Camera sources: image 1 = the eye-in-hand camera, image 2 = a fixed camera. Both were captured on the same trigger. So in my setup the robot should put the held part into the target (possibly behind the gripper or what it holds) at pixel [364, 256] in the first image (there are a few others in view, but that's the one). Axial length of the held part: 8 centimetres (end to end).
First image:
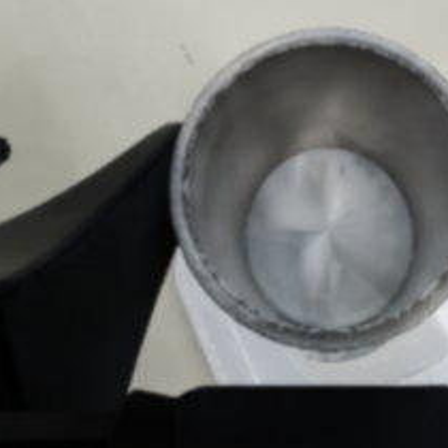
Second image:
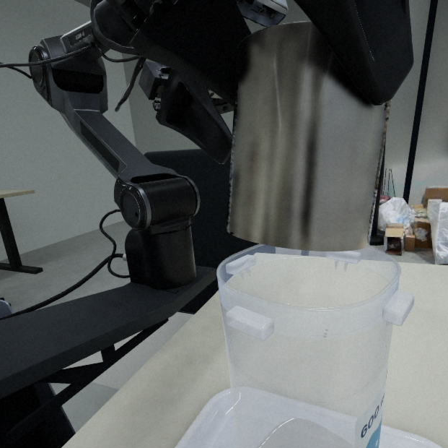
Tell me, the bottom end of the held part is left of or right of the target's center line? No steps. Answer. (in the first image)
left
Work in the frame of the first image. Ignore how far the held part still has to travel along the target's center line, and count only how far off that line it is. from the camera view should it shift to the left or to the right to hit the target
to the right
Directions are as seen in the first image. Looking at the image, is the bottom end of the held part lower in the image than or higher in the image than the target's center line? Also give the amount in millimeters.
higher, 5.2 mm
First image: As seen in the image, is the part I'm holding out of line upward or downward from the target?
upward
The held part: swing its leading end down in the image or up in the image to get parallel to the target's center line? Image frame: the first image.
up
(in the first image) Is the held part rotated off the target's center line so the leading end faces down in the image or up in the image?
down
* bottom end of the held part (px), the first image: (329, 238)
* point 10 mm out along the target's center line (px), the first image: (365, 255)
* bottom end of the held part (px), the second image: (295, 233)
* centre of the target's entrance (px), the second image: (305, 263)
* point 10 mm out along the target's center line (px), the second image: (305, 242)
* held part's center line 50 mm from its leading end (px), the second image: (306, 128)
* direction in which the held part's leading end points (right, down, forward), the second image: [-0.08, 0.98, 0.19]
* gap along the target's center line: 10.9 mm
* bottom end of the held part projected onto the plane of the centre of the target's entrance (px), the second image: (296, 253)
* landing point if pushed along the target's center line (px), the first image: (329, 240)
